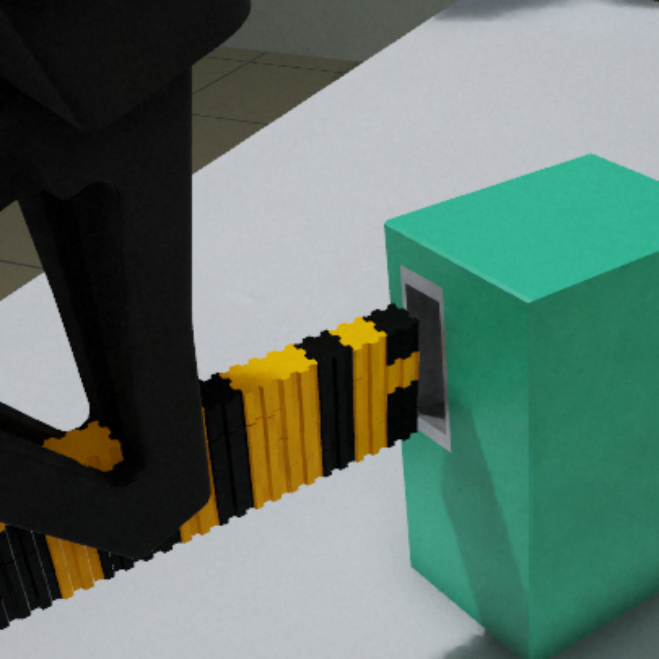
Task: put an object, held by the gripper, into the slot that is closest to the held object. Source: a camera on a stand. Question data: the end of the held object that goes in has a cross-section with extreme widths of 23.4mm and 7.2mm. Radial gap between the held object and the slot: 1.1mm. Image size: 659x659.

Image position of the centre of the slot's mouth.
x=426, y=360
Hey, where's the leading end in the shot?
x=408, y=368
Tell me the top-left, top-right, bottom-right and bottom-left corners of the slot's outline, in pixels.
x=405, y=282, x=439, y=302, x=446, y=436, x=414, y=413
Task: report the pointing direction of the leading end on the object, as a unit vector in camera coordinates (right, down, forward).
[0.76, -0.40, 0.51]
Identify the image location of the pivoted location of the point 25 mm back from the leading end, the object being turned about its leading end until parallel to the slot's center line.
x=277, y=422
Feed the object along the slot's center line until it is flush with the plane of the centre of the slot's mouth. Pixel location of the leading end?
x=426, y=361
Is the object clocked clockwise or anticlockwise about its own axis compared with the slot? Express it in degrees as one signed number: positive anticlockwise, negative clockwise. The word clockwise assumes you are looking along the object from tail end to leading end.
-8.5
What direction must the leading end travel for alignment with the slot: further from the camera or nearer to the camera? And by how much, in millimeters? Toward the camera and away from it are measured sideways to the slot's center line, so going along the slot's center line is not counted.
Further, 0.1 mm
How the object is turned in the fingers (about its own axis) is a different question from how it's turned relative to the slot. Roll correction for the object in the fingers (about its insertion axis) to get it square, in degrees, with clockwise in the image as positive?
-7.8°
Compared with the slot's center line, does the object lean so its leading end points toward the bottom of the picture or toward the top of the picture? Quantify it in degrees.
Up, 0.9 deg
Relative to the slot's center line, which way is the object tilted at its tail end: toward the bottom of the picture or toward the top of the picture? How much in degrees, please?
Down, 0.9 deg
